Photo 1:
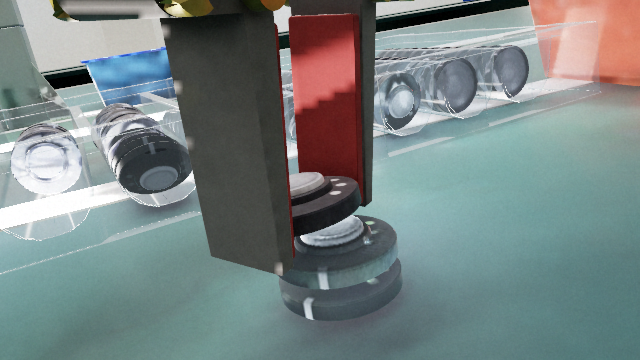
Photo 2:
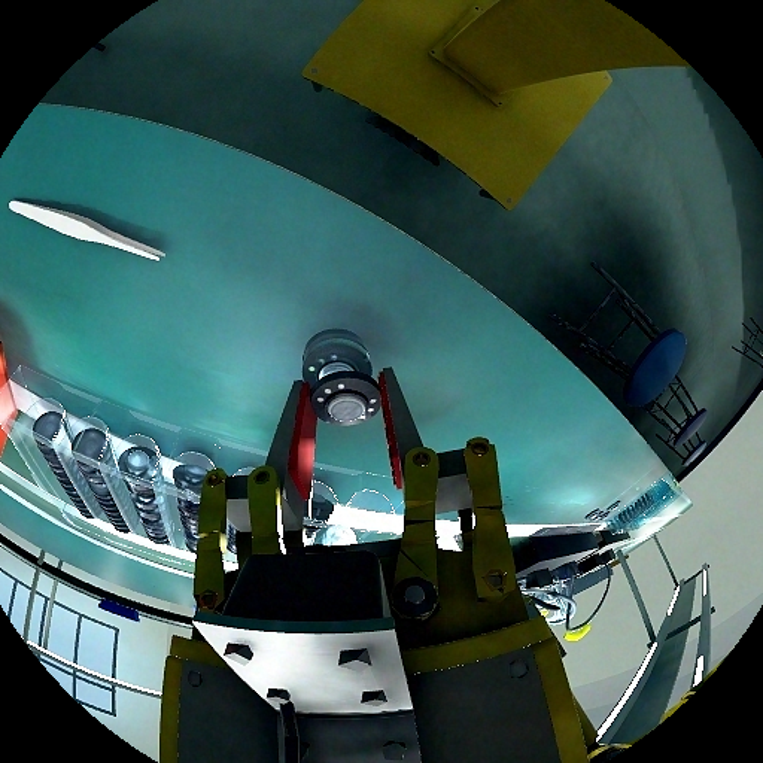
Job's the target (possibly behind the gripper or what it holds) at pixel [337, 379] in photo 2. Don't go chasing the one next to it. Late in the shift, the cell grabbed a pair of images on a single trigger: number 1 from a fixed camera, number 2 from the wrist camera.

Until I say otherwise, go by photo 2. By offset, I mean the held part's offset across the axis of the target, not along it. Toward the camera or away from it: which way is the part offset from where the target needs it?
Away

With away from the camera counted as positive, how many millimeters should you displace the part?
-8 mm

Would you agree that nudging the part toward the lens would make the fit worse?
No

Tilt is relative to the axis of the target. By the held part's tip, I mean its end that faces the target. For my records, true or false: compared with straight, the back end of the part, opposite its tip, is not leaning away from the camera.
False

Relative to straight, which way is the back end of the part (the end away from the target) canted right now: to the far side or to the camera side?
Far side

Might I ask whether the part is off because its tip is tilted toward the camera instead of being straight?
Yes

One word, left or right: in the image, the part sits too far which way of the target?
right

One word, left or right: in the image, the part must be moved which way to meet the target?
left

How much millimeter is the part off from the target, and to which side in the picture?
4 mm to the right
